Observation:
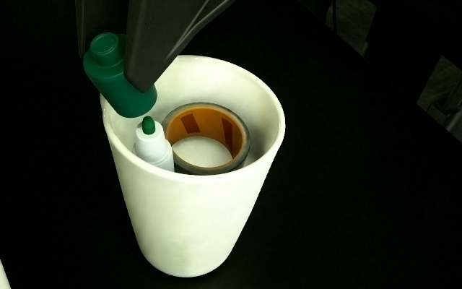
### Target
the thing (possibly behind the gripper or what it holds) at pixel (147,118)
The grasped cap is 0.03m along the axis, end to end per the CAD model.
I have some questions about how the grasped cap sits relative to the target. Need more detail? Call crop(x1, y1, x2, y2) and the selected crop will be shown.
crop(80, 10, 200, 130)
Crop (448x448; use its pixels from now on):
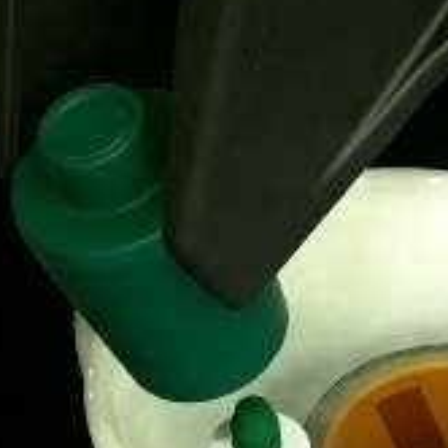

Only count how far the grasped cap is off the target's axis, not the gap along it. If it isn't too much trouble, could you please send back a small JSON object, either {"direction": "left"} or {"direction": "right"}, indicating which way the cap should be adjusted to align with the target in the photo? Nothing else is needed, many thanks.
{"direction": "right"}

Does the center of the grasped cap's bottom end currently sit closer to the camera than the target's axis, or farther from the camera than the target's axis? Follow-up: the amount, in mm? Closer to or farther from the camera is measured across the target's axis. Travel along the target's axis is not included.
closer, 0.5 mm

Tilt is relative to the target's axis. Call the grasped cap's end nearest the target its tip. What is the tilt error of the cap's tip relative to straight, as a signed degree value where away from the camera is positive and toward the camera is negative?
+11°

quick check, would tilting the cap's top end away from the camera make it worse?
no

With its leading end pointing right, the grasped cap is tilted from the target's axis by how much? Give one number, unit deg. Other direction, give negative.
17

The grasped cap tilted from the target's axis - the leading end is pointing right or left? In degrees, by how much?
right, 17 degrees

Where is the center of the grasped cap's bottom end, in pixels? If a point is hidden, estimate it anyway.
x=207, y=333

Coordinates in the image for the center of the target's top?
x=253, y=404

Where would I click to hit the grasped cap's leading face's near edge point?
x=214, y=403

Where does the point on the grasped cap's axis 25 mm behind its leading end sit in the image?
x=110, y=167

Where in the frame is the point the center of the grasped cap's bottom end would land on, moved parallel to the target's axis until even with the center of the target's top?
x=210, y=408

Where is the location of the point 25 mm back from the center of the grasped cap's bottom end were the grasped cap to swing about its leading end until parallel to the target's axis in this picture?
x=197, y=123

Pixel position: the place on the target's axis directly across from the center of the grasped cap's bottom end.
x=251, y=329
